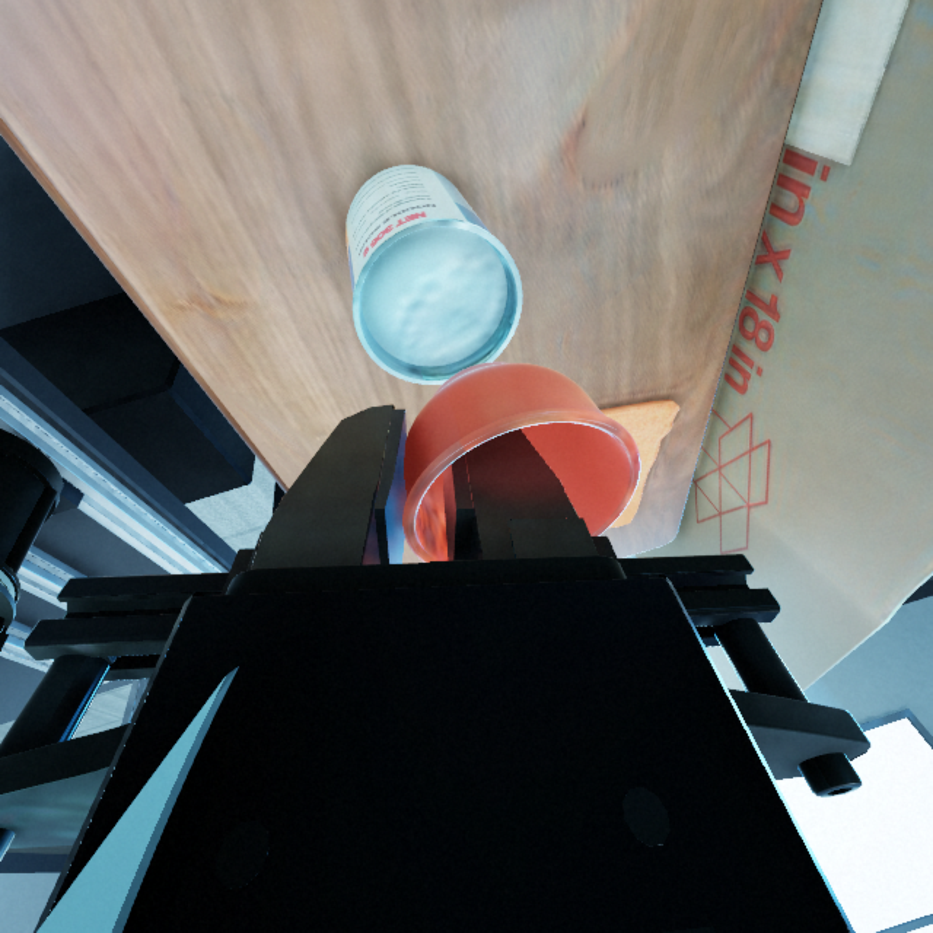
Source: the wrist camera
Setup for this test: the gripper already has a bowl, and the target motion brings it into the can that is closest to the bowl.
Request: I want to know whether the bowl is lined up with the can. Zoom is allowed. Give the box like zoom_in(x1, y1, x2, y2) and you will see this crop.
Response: zoom_in(230, 40, 750, 560)
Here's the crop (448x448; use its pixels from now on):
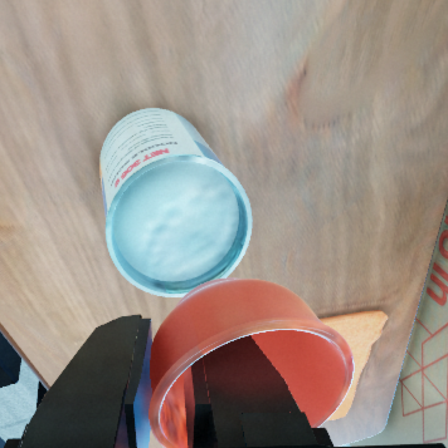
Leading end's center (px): [218, 319]
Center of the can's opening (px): [181, 236]
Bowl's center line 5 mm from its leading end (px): [223, 331]
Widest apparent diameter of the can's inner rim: 139 px
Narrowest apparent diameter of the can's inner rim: 128 px
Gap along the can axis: 75 mm
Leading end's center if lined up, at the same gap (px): [228, 350]
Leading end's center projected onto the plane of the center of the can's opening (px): [172, 208]

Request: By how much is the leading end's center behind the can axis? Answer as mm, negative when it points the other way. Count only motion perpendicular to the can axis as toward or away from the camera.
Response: -13
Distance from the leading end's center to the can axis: 13 mm
